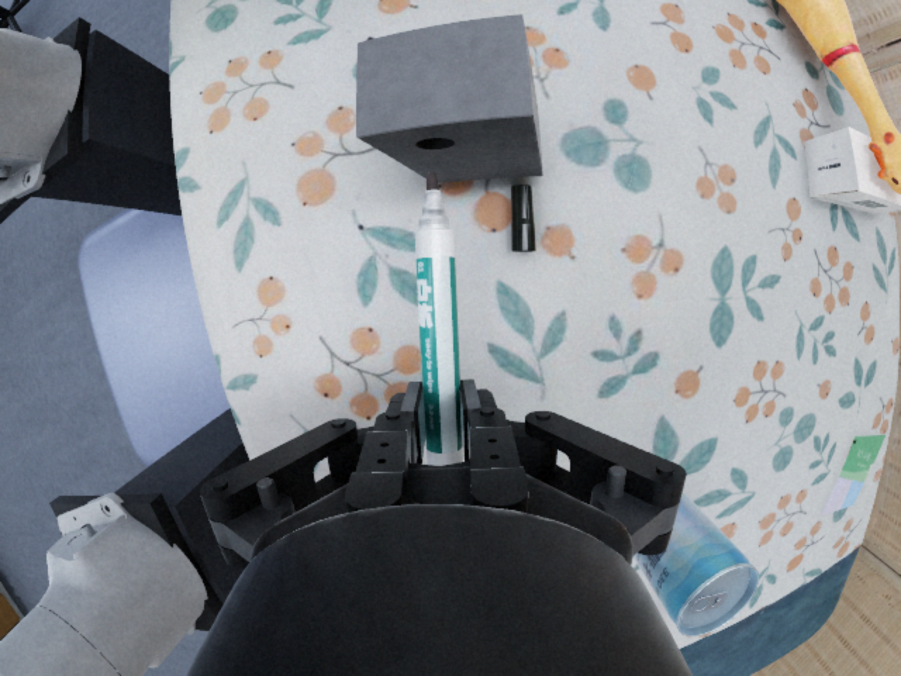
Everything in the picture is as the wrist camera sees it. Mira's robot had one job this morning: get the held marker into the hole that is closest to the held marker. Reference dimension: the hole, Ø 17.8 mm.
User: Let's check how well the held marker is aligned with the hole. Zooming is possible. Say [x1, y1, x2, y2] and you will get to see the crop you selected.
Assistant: [280, 90, 560, 370]
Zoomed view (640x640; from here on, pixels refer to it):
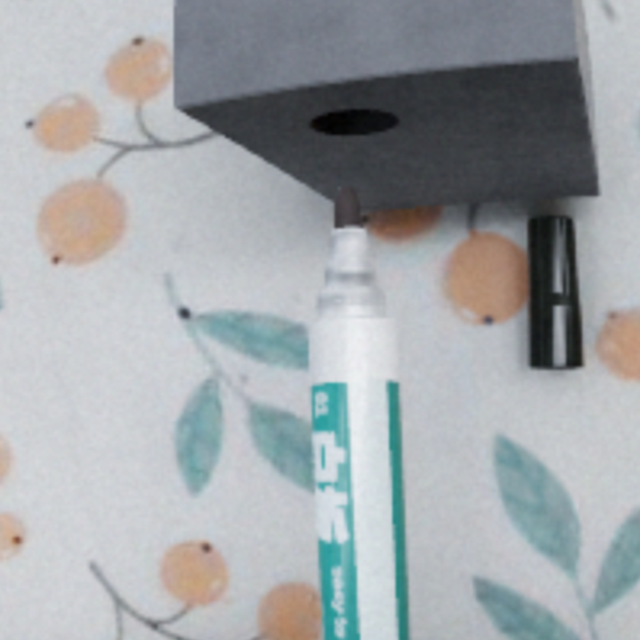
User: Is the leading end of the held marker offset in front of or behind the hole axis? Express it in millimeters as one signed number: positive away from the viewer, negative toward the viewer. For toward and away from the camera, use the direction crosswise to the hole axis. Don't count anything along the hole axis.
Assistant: -11.6
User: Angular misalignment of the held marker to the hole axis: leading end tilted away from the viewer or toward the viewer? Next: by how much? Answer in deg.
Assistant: away, 2 degrees
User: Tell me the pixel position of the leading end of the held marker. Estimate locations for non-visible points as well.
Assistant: (346,187)
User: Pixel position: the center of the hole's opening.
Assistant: (354,123)
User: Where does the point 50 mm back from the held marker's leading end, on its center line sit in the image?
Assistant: (358,455)
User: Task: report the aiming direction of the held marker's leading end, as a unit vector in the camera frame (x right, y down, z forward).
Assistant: [-0.04, -0.99, -0.13]
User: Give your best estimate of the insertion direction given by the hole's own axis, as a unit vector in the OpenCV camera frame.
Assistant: [-0.04, -0.98, -0.17]
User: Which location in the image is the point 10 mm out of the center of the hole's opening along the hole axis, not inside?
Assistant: (356,170)
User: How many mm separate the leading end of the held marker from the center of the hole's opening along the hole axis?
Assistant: 16.2 mm
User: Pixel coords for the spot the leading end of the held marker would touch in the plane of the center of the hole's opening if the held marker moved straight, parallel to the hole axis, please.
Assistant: (343,105)
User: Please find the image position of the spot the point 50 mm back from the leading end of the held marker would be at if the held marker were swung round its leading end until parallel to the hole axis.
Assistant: (357,455)
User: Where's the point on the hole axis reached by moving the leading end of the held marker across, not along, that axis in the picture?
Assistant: (357,200)
